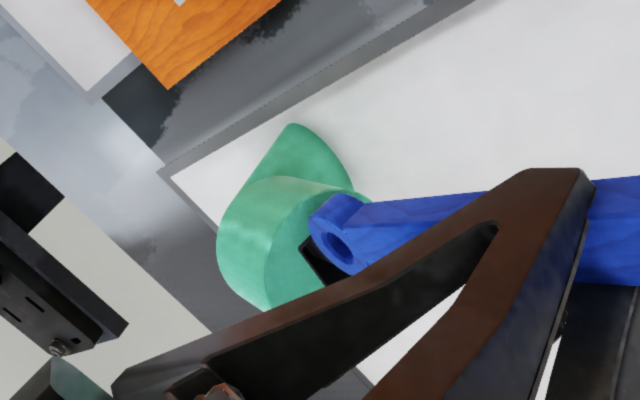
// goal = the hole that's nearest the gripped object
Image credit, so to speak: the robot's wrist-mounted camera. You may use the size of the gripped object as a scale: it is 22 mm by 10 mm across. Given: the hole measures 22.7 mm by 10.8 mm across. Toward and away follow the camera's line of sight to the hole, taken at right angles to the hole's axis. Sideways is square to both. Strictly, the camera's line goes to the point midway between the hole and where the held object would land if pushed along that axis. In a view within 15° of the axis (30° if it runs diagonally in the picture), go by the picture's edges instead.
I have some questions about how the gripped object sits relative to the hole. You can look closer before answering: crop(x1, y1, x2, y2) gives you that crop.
crop(200, 80, 450, 330)
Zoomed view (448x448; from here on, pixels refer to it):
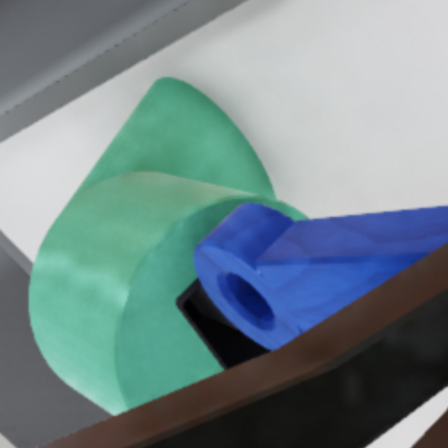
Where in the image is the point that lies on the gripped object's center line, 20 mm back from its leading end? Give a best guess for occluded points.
x=301, y=278
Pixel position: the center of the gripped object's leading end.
x=231, y=279
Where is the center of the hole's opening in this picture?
x=239, y=331
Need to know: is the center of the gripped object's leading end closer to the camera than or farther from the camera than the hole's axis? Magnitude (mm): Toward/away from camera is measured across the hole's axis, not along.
8 mm closer
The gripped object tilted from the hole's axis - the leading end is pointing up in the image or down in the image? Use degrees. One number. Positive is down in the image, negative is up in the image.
+10
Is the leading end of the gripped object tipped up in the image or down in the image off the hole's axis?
down
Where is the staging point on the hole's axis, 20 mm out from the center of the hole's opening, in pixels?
x=312, y=362
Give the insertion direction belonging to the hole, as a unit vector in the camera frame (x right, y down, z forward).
[-0.52, -0.14, 0.84]
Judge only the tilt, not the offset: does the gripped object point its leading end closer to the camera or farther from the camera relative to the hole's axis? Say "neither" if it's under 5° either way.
farther
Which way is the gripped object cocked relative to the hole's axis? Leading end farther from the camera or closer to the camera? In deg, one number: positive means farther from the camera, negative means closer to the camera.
+7
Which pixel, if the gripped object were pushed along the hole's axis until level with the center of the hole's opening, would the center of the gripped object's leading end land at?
x=218, y=274
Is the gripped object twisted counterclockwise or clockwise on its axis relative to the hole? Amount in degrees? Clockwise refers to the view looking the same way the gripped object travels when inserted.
3° clockwise
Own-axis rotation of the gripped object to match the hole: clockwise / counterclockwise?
counterclockwise
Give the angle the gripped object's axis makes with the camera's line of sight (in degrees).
30
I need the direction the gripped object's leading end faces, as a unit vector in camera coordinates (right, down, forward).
[-0.48, 0.06, 0.87]
